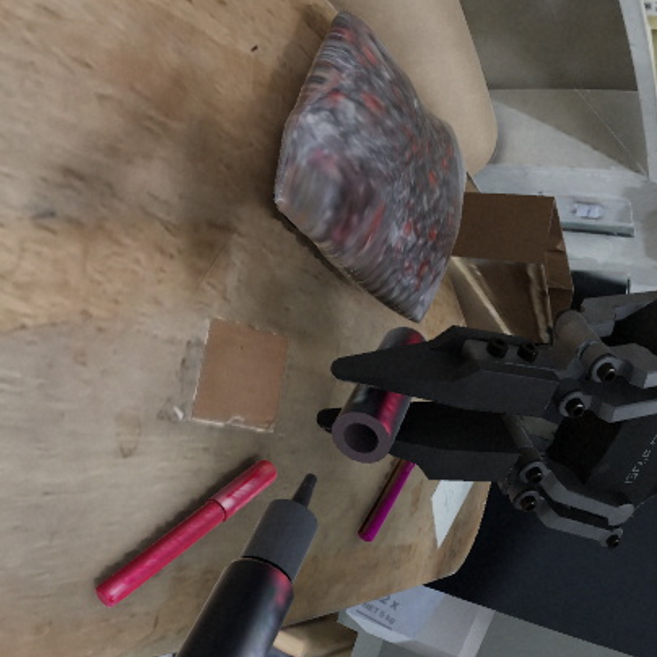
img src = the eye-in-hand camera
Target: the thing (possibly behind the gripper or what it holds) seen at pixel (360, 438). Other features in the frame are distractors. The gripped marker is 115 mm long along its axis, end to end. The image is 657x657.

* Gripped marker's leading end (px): [311, 477]
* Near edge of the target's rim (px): [367, 425]

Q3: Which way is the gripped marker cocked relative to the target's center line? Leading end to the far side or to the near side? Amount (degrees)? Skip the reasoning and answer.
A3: 4 deg to the near side

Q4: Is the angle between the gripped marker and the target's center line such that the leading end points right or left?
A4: Left

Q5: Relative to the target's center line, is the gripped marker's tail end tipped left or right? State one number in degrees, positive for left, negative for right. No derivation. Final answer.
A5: -4
